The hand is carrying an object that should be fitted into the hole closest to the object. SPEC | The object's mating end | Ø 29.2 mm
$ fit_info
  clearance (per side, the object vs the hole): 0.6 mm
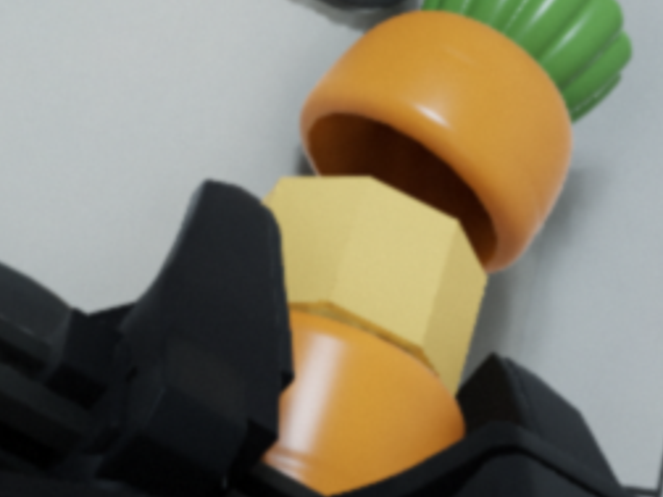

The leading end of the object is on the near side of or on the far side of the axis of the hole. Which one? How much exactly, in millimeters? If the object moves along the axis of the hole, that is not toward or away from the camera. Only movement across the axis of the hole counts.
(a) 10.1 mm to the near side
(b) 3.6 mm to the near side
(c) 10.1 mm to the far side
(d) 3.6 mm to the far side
a
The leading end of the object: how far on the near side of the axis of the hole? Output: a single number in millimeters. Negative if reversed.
+10.1
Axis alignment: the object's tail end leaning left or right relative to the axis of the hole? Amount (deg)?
16 deg right
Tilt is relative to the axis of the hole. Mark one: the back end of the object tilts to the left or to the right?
right
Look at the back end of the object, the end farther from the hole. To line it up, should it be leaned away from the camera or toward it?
Away
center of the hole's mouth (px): (400,192)
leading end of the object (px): (366,247)
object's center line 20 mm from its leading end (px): (321,383)
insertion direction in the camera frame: [0.54, -0.70, 0.47]
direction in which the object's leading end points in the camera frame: [0.26, -0.77, 0.59]
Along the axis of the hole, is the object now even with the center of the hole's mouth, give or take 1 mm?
no
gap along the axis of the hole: 14.0 mm
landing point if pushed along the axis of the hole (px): (425,168)
